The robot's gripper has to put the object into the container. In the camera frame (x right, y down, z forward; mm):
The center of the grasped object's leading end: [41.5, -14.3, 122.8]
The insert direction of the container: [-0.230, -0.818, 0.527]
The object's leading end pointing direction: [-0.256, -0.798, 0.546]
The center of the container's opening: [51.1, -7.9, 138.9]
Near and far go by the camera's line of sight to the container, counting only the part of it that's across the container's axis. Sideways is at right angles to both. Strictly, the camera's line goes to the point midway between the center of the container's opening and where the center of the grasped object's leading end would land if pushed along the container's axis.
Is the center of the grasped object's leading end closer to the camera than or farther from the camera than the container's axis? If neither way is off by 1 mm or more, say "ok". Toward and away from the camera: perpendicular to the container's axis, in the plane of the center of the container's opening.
closer
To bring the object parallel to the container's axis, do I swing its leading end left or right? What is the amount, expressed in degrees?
2° right
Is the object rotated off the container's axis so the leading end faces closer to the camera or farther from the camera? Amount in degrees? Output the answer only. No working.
0°
